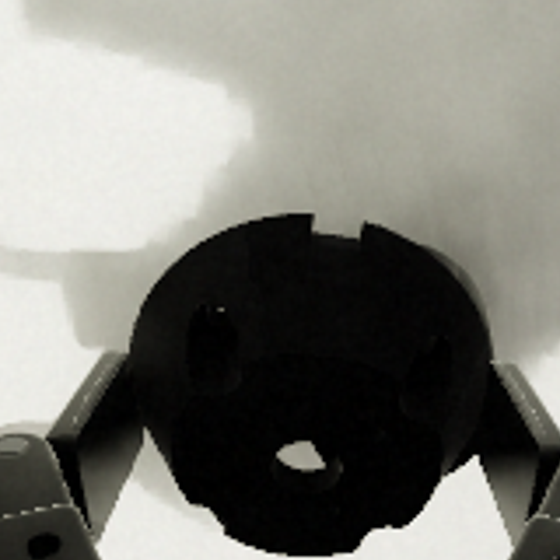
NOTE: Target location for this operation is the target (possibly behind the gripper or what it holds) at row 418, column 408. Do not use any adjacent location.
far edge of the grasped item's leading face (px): [345, 513]

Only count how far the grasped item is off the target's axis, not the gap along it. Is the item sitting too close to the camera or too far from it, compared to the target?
Too close

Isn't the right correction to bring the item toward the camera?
No
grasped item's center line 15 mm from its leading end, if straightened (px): [315, 435]
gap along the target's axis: 1.49 cm
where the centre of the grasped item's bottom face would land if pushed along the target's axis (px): [303, 348]
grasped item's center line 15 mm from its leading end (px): [307, 434]

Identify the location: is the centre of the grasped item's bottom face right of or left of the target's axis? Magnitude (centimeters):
1.96 cm left

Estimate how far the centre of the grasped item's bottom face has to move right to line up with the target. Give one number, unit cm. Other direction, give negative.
1.96
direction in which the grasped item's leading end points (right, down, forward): [-0.02, -0.45, 0.90]

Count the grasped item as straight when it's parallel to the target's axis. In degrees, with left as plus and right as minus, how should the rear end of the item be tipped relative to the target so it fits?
-5°
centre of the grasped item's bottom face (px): [308, 387]
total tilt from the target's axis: 5 deg
